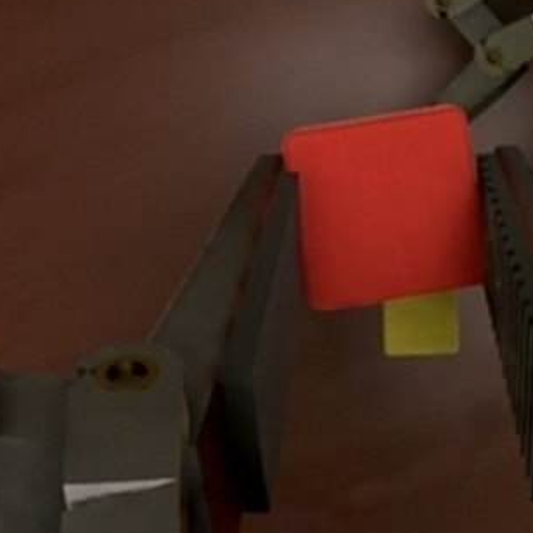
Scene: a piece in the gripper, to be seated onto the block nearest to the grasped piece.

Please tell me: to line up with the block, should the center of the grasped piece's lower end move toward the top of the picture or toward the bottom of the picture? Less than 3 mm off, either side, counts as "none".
down
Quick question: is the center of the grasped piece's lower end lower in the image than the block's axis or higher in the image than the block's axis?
higher
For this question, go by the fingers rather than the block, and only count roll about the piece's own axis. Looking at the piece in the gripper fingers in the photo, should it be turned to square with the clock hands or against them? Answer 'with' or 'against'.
with
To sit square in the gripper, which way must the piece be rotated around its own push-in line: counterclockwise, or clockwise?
It must be rotated clockwise, by 7 degrees.
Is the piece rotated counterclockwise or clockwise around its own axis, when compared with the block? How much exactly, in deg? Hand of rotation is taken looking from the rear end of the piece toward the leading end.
counterclockwise, 7 degrees
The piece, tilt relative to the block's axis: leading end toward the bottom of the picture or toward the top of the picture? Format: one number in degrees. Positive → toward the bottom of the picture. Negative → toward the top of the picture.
-3
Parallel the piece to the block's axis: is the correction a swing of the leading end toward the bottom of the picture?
yes
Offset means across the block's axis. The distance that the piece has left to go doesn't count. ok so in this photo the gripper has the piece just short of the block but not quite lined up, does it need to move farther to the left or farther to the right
farther to the right
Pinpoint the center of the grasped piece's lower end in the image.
(386, 199)
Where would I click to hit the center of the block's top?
(419, 280)
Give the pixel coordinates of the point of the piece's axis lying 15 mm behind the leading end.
(386, 211)
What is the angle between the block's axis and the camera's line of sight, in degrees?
9 degrees
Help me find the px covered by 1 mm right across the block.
5.6
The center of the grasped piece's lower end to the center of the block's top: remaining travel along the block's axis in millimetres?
Hard to tell when looking along the axis: roughly 0 to 7 mm. A look from the side would settle it.
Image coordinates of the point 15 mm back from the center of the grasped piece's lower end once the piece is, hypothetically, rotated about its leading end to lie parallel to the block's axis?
(385, 205)
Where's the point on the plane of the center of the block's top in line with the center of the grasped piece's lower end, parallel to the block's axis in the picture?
(387, 198)
